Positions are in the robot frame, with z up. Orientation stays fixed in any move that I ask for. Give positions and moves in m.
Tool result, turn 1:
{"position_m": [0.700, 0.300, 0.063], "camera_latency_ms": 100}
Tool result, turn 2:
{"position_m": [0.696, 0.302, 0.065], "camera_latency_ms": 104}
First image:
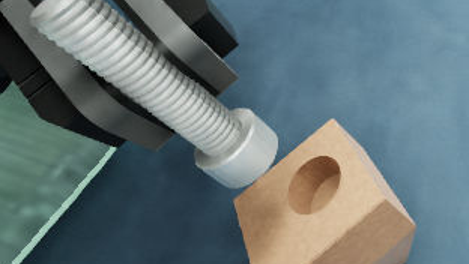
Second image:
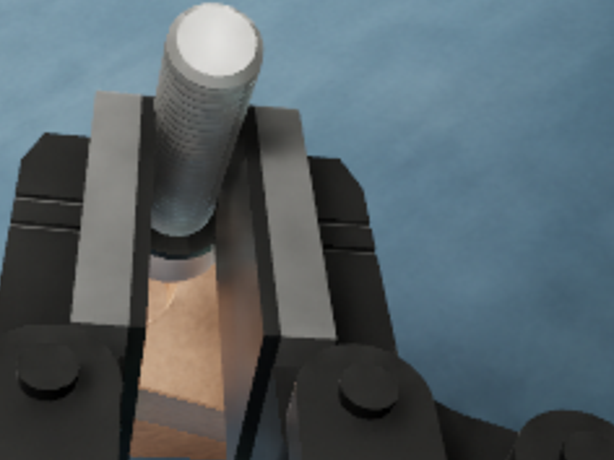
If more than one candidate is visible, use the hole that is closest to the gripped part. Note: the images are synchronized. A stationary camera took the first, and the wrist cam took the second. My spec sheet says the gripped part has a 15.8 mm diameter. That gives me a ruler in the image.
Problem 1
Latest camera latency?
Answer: 104 ms

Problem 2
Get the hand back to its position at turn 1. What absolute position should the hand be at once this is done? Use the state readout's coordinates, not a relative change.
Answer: [0.700, 0.300, 0.063]

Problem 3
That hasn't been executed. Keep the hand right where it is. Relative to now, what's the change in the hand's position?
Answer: [0.000, 0.000, 0.000]
